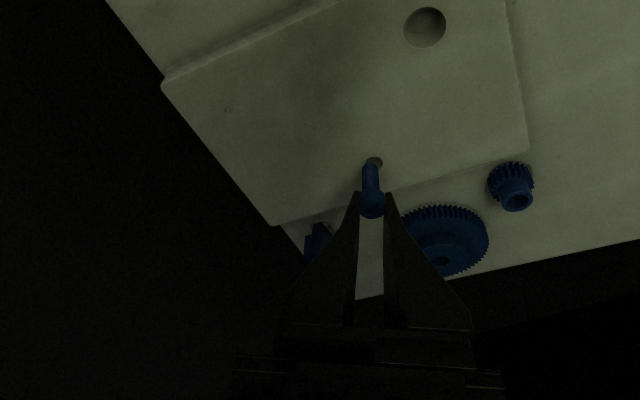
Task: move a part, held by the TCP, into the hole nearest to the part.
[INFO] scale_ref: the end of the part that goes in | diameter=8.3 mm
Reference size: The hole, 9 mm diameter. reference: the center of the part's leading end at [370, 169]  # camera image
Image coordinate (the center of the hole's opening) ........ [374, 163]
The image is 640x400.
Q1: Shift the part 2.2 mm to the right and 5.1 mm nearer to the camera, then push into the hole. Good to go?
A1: No. That move goes the wrong way. Move the part 2.2 mm to the right and 5.1 mm further from the camera. Then push it straight in.
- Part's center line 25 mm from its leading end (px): [371, 205]
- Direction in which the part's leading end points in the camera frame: [0.05, -0.71, 0.71]
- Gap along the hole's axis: 10.1 mm
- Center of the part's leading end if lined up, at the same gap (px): [374, 176]
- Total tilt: 1°
